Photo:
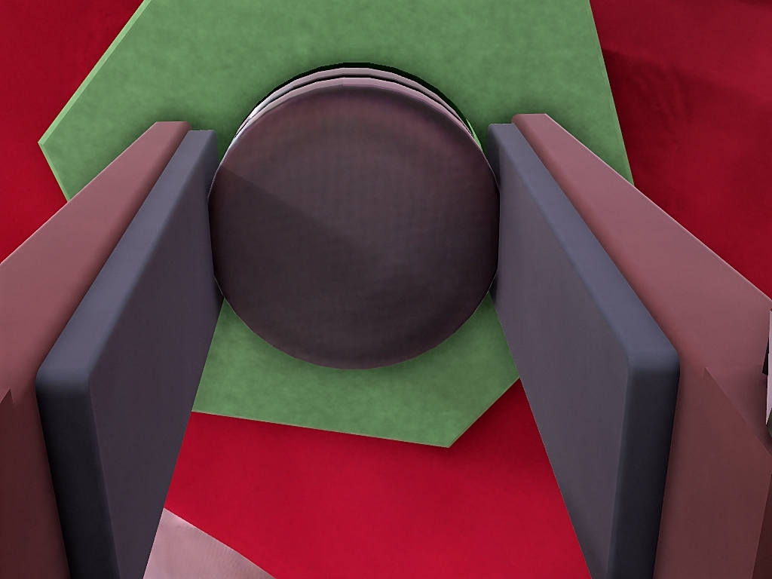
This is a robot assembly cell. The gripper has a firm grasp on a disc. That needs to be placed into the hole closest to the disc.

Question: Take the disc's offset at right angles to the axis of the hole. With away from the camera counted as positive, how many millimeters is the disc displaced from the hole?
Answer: -2 mm

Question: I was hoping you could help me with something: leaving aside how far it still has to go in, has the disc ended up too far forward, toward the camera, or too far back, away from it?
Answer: forward

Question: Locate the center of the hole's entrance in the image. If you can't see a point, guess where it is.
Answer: (356, 199)

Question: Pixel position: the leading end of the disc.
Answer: (354, 203)

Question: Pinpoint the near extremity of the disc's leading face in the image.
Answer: (343, 66)

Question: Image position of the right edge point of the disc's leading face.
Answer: (488, 193)

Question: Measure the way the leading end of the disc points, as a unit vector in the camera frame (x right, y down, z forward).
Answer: [-0.04, -0.37, 0.93]

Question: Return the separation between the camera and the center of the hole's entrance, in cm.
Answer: 12.2 cm

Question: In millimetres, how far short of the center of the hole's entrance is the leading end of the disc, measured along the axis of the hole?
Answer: 8 mm

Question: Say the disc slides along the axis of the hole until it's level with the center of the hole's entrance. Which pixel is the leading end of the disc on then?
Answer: (353, 185)
